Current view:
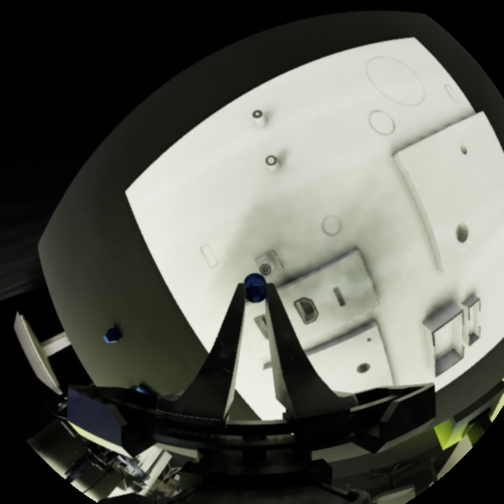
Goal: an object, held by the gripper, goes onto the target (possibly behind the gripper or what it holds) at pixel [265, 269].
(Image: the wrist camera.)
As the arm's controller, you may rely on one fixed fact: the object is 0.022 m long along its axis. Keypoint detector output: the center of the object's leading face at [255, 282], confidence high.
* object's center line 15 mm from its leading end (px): [255, 293]
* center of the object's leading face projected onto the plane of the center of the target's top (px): [259, 276]

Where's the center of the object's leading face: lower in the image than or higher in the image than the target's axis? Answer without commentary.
lower

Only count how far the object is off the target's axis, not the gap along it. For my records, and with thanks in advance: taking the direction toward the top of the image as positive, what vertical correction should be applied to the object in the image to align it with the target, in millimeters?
+5.2 mm

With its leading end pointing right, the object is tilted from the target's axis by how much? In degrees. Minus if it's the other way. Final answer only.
-15

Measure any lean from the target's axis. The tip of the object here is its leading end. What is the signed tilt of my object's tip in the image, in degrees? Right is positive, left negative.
-15°
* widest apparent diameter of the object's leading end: 22 px
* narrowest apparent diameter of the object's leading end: 20 px

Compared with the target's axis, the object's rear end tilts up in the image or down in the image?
down

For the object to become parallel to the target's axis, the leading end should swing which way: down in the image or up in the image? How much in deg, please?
7° down
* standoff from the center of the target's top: 15.1 mm

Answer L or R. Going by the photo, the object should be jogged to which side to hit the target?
R
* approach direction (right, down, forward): [0.24, -0.15, 0.96]
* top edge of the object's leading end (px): [255, 272]
